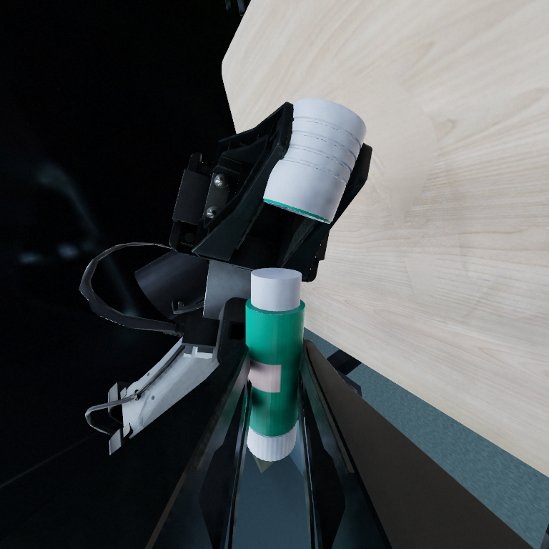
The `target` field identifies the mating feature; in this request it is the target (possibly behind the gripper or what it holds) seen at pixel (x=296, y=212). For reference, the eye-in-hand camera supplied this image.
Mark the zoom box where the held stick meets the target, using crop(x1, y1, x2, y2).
crop(90, 190, 380, 480)
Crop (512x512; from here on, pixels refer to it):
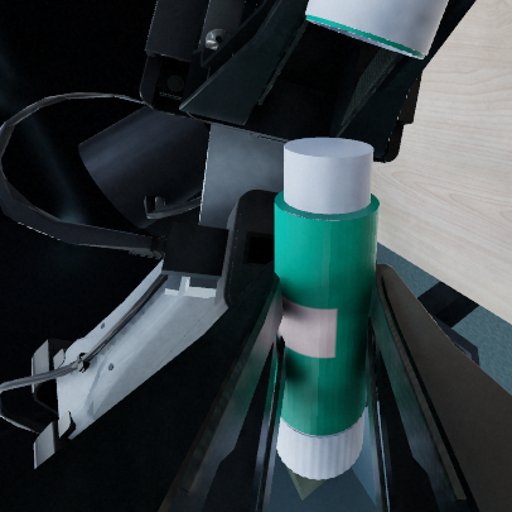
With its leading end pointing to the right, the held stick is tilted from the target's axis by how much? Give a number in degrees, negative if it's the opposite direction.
-16.6
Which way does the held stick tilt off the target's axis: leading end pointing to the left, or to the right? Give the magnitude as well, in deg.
left, 16.6°
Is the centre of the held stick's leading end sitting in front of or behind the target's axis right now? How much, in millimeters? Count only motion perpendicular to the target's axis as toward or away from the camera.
Unclear from this view: probably between 20.0 mm in front and 10.0 mm behind. I'd look again from closer, or from another side.
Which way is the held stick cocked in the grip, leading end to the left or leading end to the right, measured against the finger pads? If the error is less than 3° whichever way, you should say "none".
none
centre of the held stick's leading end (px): (328, 146)
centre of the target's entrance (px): (364, 39)
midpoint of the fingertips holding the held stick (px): (325, 285)
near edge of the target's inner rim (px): (365, 37)
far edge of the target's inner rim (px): (363, 41)
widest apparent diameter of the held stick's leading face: 89 px
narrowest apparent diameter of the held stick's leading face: 20 px
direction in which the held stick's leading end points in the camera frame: [0.03, -0.97, -0.23]
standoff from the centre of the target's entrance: 23.9 mm
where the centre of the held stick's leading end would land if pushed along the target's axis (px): (365, 40)
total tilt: 16.6°
